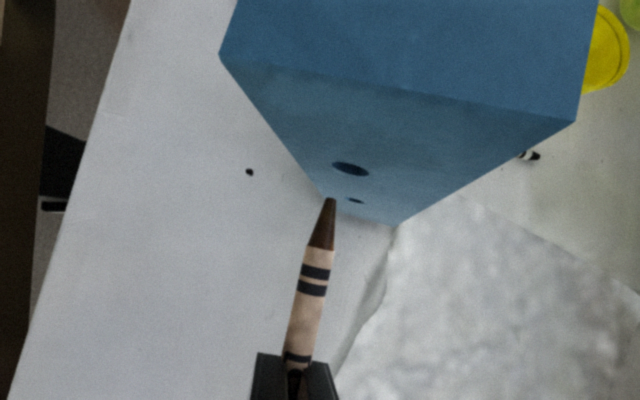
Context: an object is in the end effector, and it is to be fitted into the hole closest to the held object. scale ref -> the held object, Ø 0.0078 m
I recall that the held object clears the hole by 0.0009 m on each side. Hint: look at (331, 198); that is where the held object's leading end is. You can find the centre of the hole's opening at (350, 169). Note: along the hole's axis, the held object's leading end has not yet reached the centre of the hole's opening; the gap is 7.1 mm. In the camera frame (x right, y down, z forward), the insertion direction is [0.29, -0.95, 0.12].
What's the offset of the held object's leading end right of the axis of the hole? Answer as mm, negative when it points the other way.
-2.5
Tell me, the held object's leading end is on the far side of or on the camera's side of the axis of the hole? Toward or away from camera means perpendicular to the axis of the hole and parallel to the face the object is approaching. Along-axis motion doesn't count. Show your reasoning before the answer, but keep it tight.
Leading end at (331, 198), hole at (350, 169)
Gap along the axis ≈ 7.1 mm
Pushed straight in, it lands at (338, 173)
Its miss has a component of 7.4 px away from the camera
Scale that way ≈ 0.92 px/mm
Offset = 7.4 / 0.92 = 8.0 mm
Final answer: Far side
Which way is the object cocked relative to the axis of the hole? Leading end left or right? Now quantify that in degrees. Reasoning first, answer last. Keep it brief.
Leading end at (331, 198)
30 mm back along its center line: (306, 310)
If it were straight, that would be at (298, 308)
The difference has a component of 8.3 px right
At about 3.88 px/mm, that's 8.3 / 3.88 = 2.1 mm
Its tail end leans asin(2.1 / 30) = 4° that way, so its leading end points left
Final answer: Left, 4°
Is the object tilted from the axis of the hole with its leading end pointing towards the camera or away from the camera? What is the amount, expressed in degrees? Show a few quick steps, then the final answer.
If it were straight, the object would be seen about 82° from end-on
It's seen about 82° from end-on
Its tail end leans 82 - 82 = 0°
Final answer: 0°
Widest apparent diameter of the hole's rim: 39 px
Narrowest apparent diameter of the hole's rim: 10 px
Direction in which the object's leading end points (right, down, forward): [0.22, -0.97, 0.13]
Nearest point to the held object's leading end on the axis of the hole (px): (342, 196)
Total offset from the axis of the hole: 8.4 mm
